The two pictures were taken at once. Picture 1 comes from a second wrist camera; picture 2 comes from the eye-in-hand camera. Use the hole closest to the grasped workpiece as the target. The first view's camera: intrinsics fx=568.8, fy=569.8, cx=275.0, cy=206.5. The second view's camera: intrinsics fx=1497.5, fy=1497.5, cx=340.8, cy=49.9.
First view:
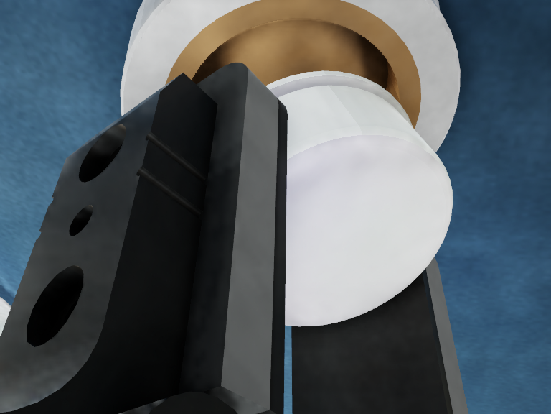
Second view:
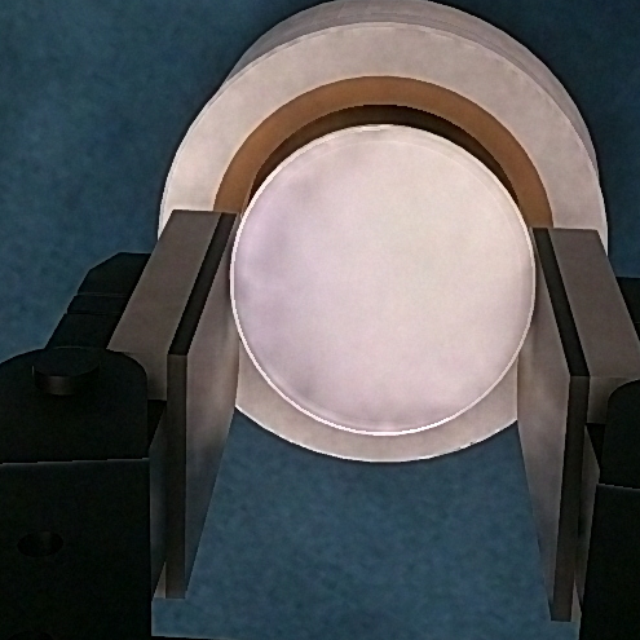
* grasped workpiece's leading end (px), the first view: [306, 178]
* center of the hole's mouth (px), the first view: [292, 119]
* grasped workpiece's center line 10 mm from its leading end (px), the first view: [331, 222]
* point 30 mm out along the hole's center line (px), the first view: [316, 273]
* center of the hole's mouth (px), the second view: [381, 247]
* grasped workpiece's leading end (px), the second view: [381, 273]
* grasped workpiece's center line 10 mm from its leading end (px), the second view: [381, 276]
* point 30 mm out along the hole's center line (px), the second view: [373, 325]
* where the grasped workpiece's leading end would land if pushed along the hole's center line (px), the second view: [384, 241]
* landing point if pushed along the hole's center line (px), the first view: [297, 118]
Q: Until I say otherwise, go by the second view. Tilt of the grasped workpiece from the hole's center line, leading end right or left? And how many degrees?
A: left, 2°
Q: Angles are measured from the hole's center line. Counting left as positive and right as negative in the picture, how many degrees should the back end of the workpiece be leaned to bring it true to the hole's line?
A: 2°
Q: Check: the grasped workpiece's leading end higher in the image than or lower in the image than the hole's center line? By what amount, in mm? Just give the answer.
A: higher, 1 mm
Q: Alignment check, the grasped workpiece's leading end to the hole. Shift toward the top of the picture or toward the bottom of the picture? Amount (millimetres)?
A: down, 1 mm
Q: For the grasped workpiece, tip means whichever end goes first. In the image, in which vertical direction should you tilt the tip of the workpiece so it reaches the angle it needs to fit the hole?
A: Up
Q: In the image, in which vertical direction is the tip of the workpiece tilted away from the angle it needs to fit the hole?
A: Down
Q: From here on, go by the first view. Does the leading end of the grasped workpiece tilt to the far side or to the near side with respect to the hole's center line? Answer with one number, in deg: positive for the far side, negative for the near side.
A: 6
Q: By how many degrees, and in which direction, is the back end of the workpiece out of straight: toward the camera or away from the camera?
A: 6°, toward the camera
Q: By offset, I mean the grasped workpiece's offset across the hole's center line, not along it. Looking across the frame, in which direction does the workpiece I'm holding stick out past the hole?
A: To the right.
